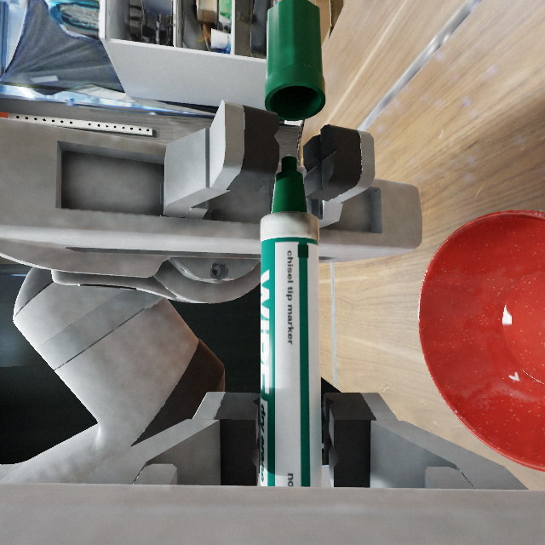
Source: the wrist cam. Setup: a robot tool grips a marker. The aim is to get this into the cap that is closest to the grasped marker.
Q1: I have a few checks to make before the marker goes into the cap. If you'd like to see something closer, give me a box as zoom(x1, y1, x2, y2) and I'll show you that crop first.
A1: zoom(160, 0, 420, 260)
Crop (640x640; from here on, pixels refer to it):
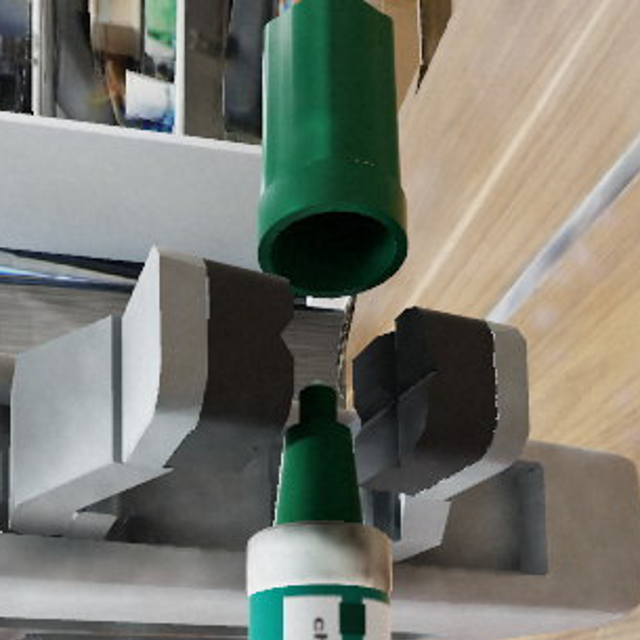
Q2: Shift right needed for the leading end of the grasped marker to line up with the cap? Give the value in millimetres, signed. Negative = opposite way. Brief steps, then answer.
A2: Leading end at x=317, y=378, cap at x=332, y=254
Gap along the axis ≈ 13.4 mm
Pushed straight in, it lands at x=315, y=272
Its miss has a component of 17.1 px left
Scale that way ≈ 8.37 px/mm
Offset = 17.1 / 8.37 = 2.0 mm
So: 2.0
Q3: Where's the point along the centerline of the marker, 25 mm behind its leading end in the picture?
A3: x=319, y=582
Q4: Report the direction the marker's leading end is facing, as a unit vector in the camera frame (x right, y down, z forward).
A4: [0.00, -0.99, 0.10]
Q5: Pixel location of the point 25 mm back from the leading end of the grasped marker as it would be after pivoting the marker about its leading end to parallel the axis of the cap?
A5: x=321, y=582
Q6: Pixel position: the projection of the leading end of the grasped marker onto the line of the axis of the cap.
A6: x=334, y=364
